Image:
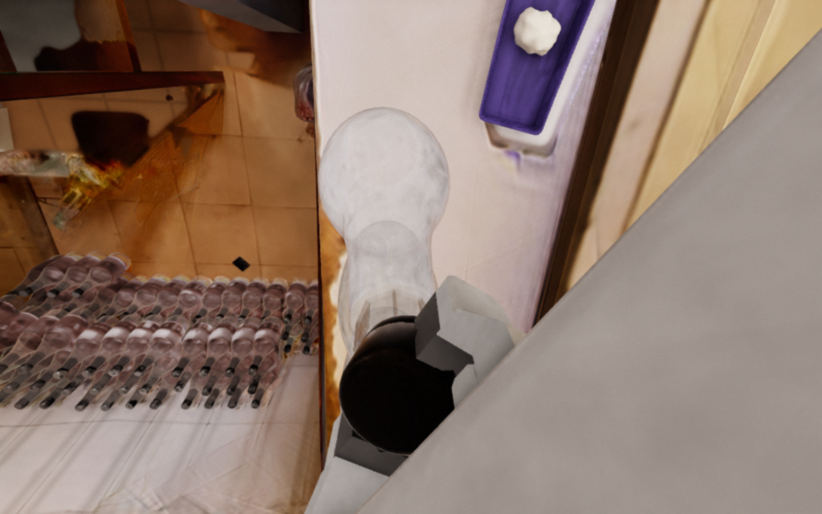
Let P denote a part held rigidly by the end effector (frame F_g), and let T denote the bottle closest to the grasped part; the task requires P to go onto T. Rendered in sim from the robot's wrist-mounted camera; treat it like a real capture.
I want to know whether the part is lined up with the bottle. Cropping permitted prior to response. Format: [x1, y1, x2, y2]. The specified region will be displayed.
[330, 260, 530, 460]
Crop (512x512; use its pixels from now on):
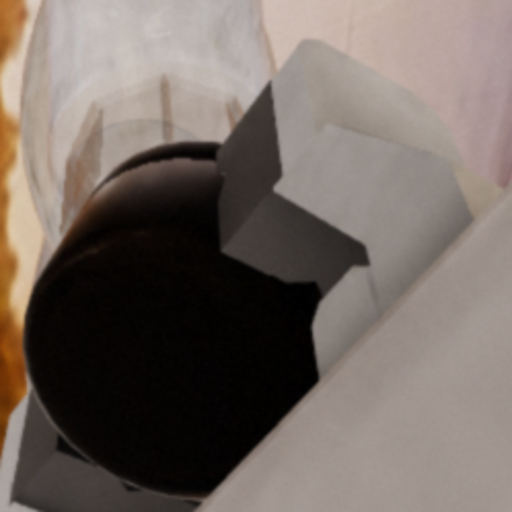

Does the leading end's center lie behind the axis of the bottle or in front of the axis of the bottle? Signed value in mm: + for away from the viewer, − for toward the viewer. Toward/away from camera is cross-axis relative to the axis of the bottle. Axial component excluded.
-0.2

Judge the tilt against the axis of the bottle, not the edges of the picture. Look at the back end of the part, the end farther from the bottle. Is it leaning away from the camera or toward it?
Toward it

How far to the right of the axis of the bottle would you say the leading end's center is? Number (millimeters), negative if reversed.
4.2

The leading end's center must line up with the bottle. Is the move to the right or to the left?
Left

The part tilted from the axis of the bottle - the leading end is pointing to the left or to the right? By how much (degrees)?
Right, 16°

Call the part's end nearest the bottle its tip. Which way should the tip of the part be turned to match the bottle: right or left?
Left
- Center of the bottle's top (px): [170, 229]
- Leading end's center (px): [211, 265]
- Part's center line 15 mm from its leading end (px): [177, 357]
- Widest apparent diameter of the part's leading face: 280 px
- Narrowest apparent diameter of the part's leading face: 233 px
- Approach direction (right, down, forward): [-0.08, -0.46, 0.89]
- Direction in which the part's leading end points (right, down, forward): [0.21, -0.29, 0.93]
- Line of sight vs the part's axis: 36°
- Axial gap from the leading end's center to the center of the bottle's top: 6.5 mm
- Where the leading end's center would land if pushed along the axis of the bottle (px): [206, 224]
